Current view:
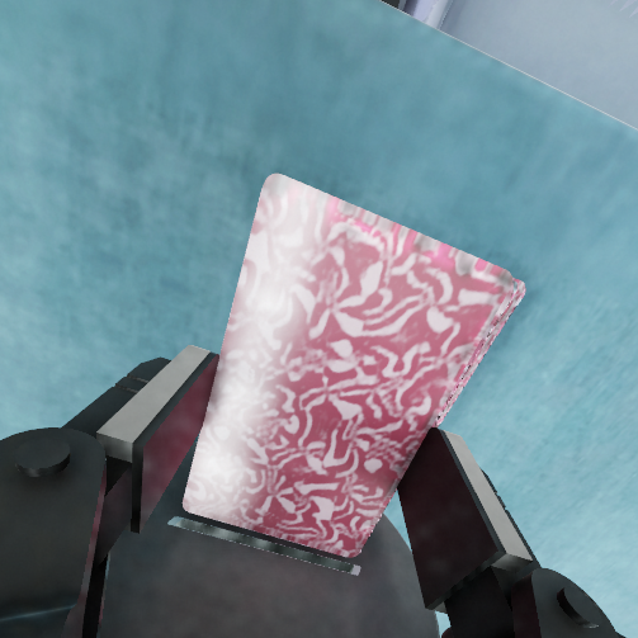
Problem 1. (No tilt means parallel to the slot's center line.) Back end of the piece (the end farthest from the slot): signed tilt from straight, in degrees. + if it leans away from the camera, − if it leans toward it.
5°
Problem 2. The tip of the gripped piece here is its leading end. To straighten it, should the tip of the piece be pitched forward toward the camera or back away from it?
The tip should be pitched back away from the camera.
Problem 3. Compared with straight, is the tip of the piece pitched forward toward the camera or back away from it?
The tip is pitched forward toward the camera.
